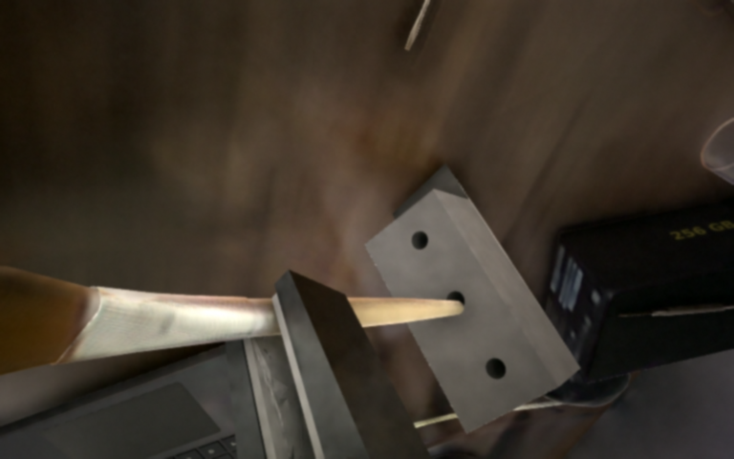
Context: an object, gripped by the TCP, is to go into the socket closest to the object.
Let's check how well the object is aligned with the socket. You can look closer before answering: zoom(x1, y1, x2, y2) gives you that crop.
zoom(410, 260, 510, 360)
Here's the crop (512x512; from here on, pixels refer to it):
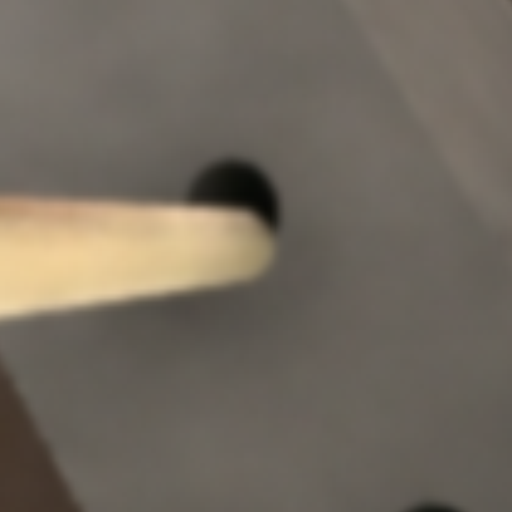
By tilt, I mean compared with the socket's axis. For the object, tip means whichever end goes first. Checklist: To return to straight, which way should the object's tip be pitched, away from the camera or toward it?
The tip should be pitched 6.0° toward the camera.
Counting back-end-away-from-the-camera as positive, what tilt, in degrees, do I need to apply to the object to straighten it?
6.0 degrees
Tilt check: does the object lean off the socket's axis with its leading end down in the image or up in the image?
Down
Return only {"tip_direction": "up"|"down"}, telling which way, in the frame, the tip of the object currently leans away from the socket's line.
{"tip_direction": "down"}
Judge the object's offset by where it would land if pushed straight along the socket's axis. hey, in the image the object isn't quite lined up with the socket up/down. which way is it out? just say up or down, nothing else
down
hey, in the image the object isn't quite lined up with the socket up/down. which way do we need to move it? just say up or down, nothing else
up
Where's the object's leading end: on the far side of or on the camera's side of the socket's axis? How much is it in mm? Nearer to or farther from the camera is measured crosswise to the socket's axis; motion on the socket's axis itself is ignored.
Camera's side, 3.9 mm
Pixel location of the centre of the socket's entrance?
(232,210)
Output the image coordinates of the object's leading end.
(249,244)
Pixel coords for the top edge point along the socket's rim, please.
(223,159)
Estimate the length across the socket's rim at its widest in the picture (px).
102 px
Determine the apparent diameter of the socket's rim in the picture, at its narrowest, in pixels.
92 px
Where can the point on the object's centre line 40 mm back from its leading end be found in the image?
(63,254)
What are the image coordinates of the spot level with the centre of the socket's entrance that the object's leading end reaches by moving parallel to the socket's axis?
(282,239)
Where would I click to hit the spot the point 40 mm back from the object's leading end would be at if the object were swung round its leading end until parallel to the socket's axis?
(11,283)
